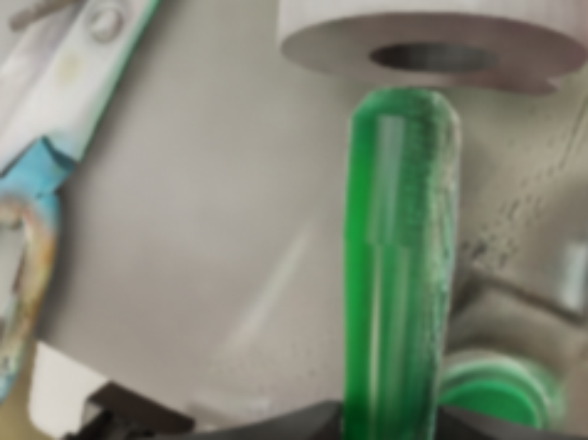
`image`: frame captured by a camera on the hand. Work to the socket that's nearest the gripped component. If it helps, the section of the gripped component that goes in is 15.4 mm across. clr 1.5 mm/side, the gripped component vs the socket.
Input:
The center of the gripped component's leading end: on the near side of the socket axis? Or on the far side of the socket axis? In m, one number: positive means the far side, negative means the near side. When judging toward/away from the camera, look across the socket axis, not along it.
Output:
-0.001
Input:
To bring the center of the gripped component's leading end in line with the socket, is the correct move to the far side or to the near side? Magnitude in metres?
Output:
0.001 m to the far side
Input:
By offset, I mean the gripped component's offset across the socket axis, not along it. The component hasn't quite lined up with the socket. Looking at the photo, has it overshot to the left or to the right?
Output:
It has overshot to the left.
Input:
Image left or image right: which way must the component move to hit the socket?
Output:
Image right
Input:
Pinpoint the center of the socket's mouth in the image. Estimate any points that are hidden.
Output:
(434, 59)
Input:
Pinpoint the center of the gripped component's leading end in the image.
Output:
(406, 90)
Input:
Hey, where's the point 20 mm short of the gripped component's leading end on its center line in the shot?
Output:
(399, 236)
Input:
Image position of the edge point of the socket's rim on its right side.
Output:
(500, 62)
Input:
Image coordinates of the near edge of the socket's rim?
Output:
(436, 42)
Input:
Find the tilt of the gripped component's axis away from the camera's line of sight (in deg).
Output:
80
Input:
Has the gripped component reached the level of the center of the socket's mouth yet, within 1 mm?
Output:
No
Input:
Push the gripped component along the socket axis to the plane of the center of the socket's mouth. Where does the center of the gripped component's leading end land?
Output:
(407, 57)
